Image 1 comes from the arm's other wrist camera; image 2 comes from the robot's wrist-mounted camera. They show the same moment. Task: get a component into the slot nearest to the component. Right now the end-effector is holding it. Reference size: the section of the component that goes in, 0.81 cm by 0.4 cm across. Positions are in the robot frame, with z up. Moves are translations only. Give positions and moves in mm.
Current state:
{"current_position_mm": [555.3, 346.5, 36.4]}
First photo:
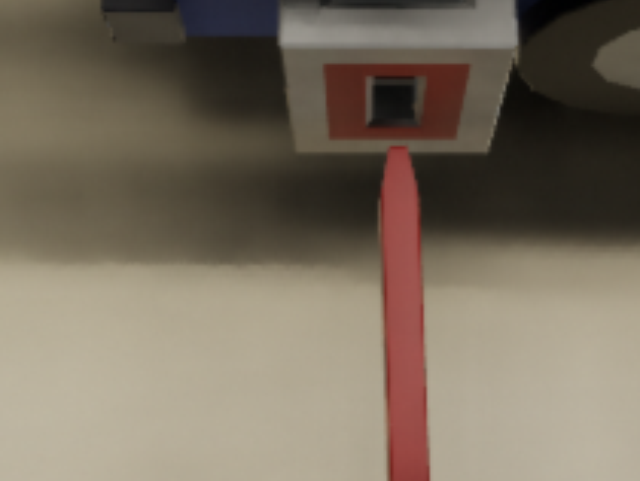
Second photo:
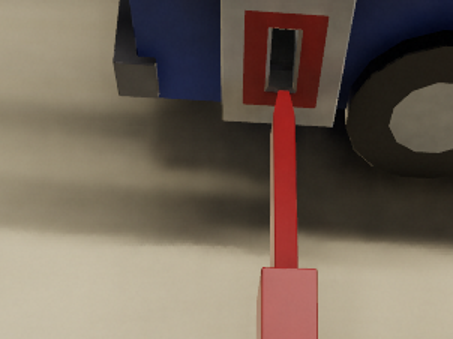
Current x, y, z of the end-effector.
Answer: [555.3, 346.5, 36.4]
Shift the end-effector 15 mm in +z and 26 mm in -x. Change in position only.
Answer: [-26.0, 0.0, 15.0]
